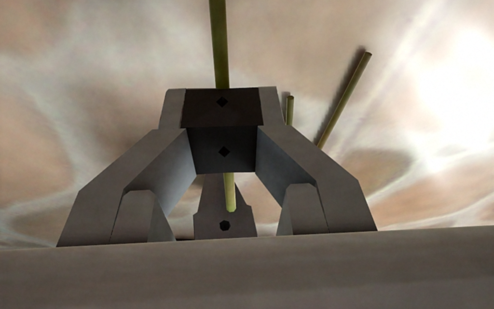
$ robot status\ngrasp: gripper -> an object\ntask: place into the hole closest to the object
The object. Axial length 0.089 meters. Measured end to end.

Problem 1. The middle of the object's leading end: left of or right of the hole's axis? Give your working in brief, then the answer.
Leading end at (231, 208), hole at (224, 225)
Gap along the axis ≈ 9.6 mm
Pushed straight in, it lands at (231, 219)
Its miss has a component of 7.4 px right
Scale that way ≈ 2.28 px/mm
Offset = 7.4 / 2.28 = 3.2 mm
Final answer: Right
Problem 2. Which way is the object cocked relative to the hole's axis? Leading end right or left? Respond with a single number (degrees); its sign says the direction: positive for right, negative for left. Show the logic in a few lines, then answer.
Leading end at (231, 208)
50 mm back along its center line: (224, 109)
If it were straight, that would be at (227, 118)
The difference has a component of 1.7 px left
At about 3.55 px/mm, that's 1.7 / 3.55 = 0.5 mm
Its back end leans asin(0.5 / 50) = 1° that way, so its leading end points right
Final answer: 1
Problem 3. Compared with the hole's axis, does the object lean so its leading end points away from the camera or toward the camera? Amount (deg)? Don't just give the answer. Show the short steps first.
If it were straight, the object would be seen about 29° from end-on
It's seen about 34° from end-on
Its back end leans 34 - 29 = 5° away from the camera, so its leading end points toward the camera
Final answer: Toward, 5°
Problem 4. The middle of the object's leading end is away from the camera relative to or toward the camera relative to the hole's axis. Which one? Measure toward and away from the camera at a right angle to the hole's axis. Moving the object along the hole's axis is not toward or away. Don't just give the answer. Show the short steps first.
Leading end at (231, 208), hole at (224, 225)
Gap along the axis ≈ 9.6 mm
Pushed straight in, it lands at (231, 219)
Its miss has a component of 5.8 px away from the camera
Scale that way ≈ 2.09 px/mm
Offset = 5.8 / 2.09 = 2.8 mm
Final answer: Away
